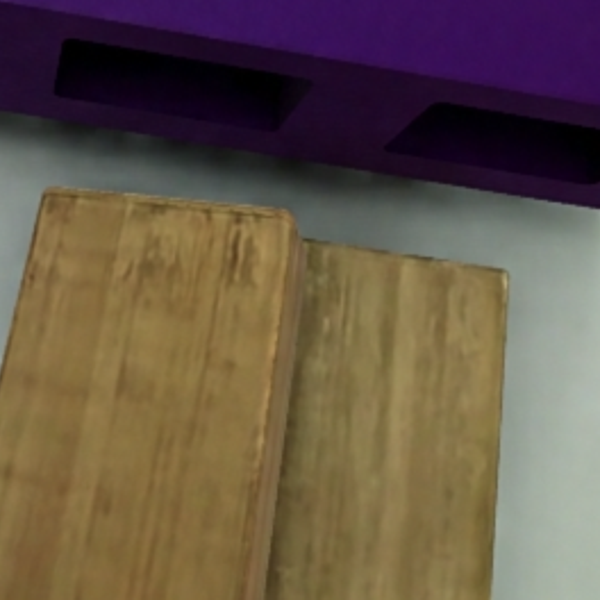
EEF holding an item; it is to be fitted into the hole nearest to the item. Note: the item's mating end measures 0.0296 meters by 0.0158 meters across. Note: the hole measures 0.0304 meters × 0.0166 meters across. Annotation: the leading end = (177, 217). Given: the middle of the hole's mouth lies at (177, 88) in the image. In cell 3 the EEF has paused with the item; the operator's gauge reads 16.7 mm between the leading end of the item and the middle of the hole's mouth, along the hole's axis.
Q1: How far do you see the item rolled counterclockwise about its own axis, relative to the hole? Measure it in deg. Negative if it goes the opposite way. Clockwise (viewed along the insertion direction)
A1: 24
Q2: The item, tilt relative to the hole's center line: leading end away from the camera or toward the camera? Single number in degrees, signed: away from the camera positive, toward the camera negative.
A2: -1
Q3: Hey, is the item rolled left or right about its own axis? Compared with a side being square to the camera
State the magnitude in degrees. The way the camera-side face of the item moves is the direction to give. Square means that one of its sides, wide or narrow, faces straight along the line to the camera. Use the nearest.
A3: 15 deg left
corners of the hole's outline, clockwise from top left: (63, 36), (317, 80), (275, 133), (52, 95)
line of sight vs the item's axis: 73 deg
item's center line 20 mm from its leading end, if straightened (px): (161, 388)
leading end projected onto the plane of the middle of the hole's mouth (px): (189, 91)
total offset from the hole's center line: 1.6 mm
